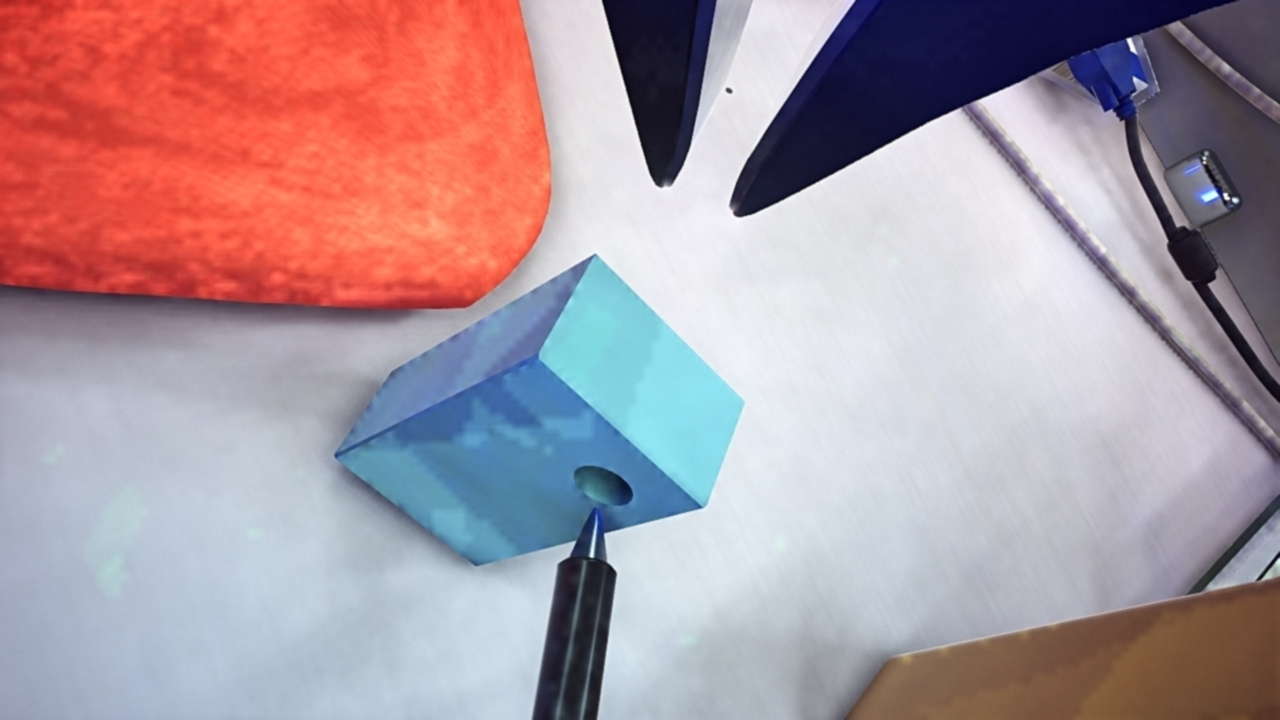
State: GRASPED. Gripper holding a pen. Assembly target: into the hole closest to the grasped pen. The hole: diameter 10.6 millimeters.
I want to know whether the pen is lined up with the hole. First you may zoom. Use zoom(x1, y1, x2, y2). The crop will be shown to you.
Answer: zoom(430, 400, 750, 720)
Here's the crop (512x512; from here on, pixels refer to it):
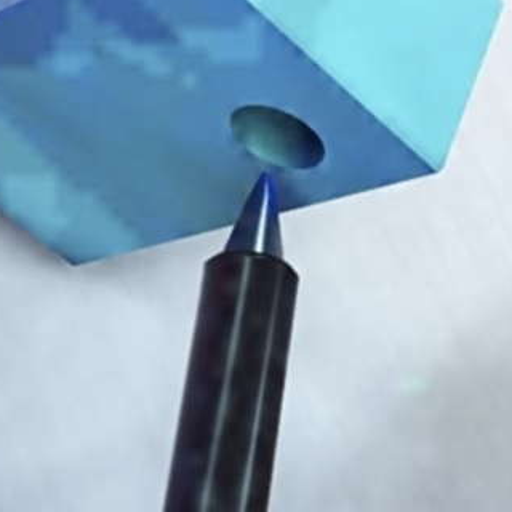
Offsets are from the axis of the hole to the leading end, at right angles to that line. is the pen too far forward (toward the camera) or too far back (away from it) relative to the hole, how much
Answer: too far back, 5 mm
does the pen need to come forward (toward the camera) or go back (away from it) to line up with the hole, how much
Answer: forward, 5 mm
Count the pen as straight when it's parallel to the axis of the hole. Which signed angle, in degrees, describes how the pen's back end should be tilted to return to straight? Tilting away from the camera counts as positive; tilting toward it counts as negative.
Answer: -8°
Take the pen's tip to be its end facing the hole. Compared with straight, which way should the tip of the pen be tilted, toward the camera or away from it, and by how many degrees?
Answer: Away from the camera, 8°
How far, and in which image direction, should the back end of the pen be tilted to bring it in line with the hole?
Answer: 15° to the left
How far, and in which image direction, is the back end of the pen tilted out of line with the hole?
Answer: 15° to the right
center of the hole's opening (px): (276, 137)
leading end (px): (266, 173)
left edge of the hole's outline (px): (230, 116)
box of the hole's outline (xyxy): [229, 105, 324, 168]
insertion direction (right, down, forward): [0.34, -0.71, 0.62]
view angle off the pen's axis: 70°
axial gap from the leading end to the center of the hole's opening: 2 mm
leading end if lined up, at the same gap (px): (270, 151)
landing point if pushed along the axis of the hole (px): (272, 160)
